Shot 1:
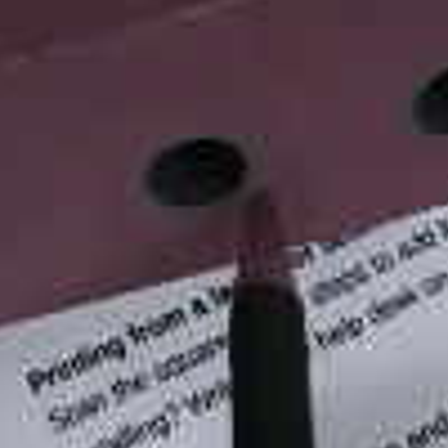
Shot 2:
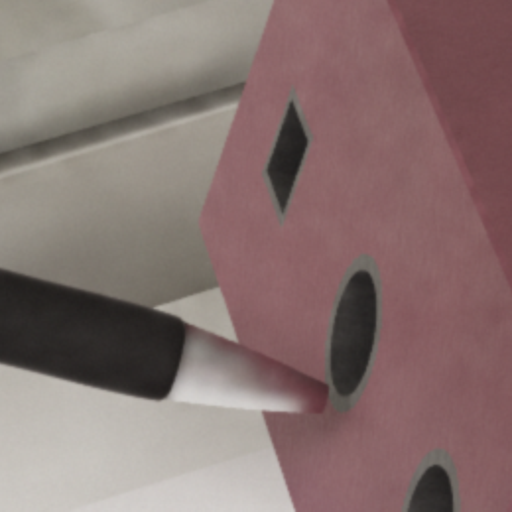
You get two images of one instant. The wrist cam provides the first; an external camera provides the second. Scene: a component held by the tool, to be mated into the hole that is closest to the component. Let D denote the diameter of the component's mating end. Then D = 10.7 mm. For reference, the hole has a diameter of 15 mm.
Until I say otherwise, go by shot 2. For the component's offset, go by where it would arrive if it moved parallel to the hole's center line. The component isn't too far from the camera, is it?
No, it isn't.
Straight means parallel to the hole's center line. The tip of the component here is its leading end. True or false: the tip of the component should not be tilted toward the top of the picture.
False
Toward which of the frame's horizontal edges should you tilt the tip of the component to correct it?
Toward the top edge
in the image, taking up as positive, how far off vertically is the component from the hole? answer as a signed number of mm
-8.1 mm
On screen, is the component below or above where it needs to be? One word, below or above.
below
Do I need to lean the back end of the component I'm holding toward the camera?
Yes.
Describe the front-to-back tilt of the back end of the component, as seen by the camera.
Leaning away from the camera
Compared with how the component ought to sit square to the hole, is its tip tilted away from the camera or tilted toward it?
Toward it
